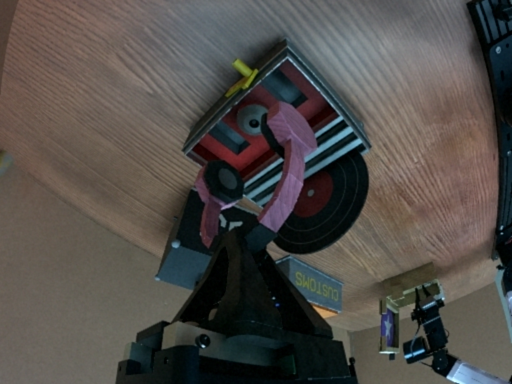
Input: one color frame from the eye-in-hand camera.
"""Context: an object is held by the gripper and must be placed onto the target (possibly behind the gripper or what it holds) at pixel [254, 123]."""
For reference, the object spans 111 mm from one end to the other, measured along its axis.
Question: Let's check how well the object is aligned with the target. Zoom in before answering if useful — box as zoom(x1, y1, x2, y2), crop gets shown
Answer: zoom(170, 50, 350, 230)
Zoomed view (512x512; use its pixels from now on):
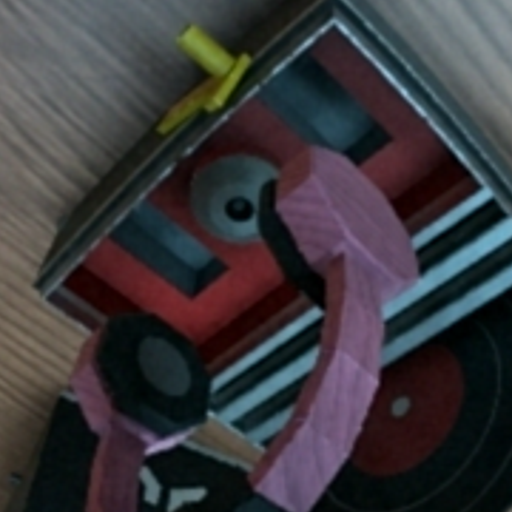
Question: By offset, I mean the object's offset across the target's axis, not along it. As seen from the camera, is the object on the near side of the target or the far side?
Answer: far
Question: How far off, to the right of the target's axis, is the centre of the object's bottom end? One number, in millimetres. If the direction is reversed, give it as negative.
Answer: 2.0
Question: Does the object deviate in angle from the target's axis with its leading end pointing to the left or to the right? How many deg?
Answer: 0.5° right
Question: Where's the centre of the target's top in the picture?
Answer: [239, 209]
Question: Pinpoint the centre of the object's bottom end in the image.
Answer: [237, 272]
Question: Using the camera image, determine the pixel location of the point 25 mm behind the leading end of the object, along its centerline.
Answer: [230, 321]
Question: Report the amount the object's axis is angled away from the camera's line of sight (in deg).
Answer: 36.6
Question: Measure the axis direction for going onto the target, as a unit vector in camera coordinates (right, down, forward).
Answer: [0.07, -0.73, 0.69]
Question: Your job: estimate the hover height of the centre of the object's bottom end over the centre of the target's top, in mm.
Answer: 32.2
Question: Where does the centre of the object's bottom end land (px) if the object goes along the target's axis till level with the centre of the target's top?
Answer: [243, 220]
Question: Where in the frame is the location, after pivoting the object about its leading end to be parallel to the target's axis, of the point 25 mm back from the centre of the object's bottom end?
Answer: [230, 320]
